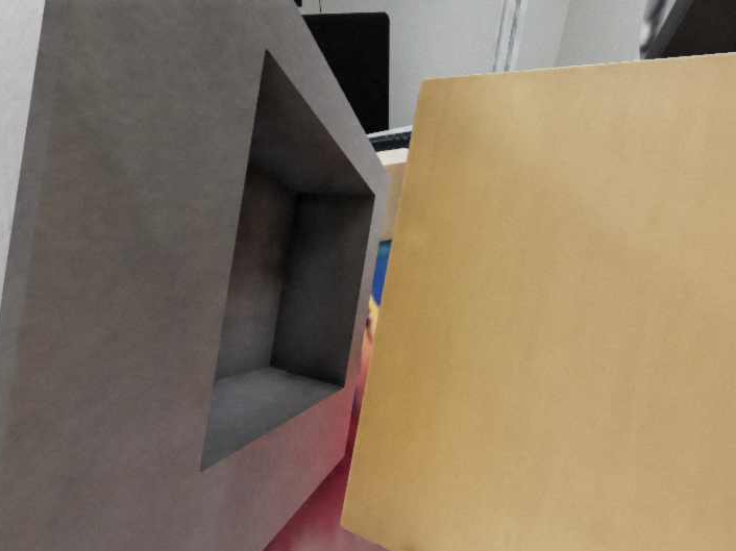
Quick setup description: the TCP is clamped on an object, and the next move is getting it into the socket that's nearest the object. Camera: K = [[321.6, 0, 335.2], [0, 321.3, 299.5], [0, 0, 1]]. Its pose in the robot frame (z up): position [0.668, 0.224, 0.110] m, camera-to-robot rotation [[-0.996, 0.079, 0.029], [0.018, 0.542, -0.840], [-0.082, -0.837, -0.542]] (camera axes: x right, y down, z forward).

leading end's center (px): (412, 309)
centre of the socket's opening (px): (320, 282)
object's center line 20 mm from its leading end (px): (517, 329)
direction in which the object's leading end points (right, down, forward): [-0.91, -0.17, 0.37]
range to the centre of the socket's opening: 7.3 cm
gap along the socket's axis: 20.8 mm
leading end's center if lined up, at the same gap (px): (411, 296)
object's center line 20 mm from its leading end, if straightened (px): (517, 327)
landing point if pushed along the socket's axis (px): (324, 295)
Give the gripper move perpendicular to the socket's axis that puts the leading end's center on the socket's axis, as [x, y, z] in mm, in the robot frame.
[0.6, 1.4, 4.4]
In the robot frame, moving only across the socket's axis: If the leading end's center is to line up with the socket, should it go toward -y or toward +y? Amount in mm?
+y, 1.4 mm
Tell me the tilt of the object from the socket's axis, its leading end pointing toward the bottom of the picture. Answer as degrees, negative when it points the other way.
-1.1
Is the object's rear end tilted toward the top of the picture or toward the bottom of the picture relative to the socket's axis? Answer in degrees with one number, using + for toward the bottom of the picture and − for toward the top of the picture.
1.1
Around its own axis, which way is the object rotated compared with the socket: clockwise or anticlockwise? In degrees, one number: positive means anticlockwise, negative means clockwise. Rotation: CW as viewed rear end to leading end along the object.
-0.1
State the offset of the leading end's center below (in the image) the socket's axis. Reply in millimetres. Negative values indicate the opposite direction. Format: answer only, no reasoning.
2.8
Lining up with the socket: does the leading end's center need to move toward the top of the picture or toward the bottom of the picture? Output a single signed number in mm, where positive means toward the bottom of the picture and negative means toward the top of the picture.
-2.8
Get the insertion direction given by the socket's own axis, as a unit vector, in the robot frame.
[0.91, -0.41, 0.00]
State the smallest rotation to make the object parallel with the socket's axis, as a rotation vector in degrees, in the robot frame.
[0, 1, 1]
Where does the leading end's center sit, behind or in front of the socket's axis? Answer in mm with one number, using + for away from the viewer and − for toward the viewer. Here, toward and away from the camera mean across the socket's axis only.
3.7
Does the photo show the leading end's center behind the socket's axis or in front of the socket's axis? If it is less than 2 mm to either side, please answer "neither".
behind
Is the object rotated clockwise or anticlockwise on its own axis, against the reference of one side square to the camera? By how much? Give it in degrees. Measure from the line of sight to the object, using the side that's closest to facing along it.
anticlockwise, 0.5 degrees
